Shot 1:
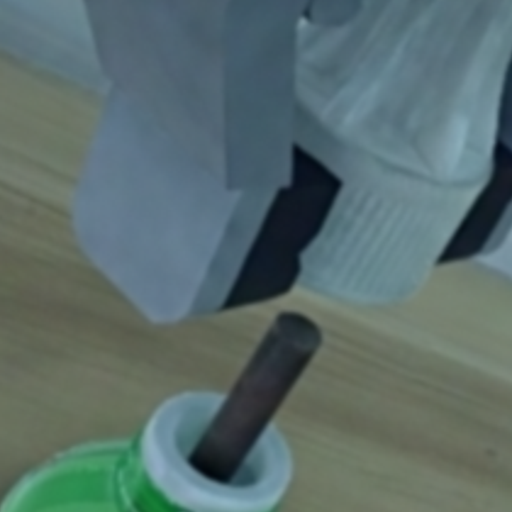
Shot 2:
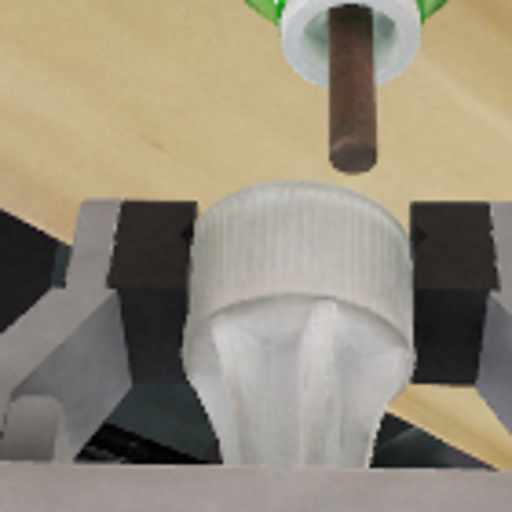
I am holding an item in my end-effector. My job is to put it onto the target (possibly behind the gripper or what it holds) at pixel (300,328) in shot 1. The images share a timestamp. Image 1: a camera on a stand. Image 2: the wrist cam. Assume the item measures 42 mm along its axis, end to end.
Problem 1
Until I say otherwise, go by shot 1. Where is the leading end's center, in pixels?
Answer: (315, 221)
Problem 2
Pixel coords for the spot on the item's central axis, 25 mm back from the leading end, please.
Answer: (420, 44)
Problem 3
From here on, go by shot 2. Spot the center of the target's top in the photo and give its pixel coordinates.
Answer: (353, 159)
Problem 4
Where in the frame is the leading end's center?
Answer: (298, 253)
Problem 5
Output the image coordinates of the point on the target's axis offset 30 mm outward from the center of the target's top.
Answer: (358, 339)
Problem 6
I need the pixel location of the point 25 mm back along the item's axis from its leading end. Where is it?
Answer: (296, 421)
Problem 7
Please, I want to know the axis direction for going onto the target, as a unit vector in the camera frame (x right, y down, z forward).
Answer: [0.04, -0.75, 0.66]
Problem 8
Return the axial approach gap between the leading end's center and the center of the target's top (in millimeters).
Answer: 18.0 mm
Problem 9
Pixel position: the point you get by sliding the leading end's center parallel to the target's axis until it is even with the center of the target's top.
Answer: (299, 150)
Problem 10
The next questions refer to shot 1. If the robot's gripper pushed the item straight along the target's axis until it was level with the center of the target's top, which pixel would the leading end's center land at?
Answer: (250, 328)
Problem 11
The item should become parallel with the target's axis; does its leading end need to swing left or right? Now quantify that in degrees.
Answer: Left, 1°
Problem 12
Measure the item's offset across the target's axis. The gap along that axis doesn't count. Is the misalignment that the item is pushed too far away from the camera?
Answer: No
